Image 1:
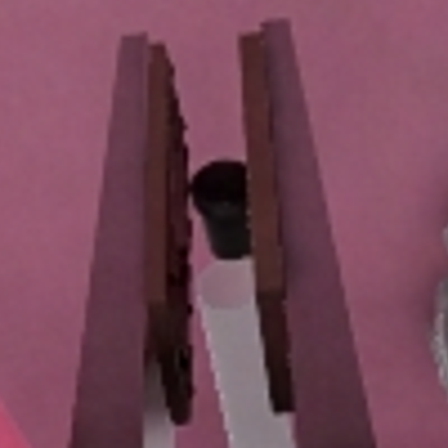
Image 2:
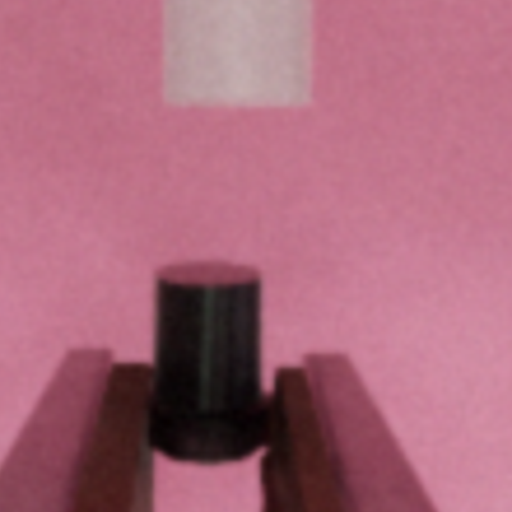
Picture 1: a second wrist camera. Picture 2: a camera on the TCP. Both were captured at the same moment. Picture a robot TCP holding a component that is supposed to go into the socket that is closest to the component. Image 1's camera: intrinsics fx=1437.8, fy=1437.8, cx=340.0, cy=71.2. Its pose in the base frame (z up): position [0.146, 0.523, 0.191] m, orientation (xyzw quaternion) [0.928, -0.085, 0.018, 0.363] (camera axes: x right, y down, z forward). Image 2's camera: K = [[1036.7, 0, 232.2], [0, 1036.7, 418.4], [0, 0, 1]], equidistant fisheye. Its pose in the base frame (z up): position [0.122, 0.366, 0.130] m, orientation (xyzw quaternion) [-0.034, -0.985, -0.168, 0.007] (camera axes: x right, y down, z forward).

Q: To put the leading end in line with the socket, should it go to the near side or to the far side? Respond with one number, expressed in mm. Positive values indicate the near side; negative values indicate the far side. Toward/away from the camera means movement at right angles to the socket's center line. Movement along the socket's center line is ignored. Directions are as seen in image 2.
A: -2

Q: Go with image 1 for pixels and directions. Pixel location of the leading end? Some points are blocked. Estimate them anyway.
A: [233, 241]

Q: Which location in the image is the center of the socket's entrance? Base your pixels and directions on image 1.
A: [229, 282]

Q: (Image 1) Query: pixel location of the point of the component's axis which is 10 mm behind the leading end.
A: [224, 188]

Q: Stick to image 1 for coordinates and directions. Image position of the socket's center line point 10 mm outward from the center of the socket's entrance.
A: [220, 233]

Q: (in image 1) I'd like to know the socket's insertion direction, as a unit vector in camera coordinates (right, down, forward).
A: [0.08, 0.75, 0.65]

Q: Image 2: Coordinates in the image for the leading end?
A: [208, 273]

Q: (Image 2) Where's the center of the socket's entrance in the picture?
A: [236, 102]

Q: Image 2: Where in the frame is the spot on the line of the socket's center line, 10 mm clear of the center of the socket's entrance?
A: [236, 252]

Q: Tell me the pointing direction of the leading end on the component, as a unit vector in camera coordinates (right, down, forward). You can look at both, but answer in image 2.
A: [0.01, -0.93, -0.36]

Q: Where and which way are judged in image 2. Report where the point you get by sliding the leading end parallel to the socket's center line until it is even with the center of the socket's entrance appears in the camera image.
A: [208, 104]

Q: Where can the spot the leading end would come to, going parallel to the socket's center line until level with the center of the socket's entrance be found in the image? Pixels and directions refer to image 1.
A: [243, 294]
